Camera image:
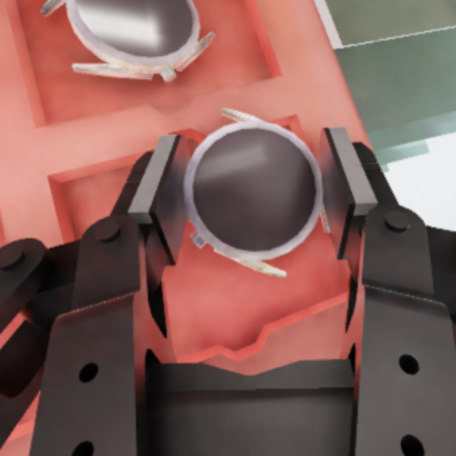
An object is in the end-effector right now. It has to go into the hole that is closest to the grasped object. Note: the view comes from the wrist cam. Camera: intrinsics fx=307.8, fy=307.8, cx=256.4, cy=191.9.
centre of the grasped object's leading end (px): (252, 192)
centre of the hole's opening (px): (212, 238)
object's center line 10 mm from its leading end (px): (255, 188)
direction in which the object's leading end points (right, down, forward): [-0.14, 0.12, 0.98]
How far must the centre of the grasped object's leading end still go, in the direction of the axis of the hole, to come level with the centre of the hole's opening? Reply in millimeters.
Can't tell exactly when looking along the axis: roughly 0 to 11 mm. A look from the side would help.
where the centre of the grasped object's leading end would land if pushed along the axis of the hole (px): (250, 193)
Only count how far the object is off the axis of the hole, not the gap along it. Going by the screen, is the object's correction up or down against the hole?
The correction is down on the screen.
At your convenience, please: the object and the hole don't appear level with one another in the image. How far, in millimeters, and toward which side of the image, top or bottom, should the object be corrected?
Toward the bottom, 16 mm
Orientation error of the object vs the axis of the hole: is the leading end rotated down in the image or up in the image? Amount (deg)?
4 degrees up
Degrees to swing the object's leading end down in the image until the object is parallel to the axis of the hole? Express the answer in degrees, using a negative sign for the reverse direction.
4
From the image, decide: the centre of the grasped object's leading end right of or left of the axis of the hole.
right
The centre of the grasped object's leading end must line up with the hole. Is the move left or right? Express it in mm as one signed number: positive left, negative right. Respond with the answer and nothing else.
13
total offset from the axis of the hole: 21 mm
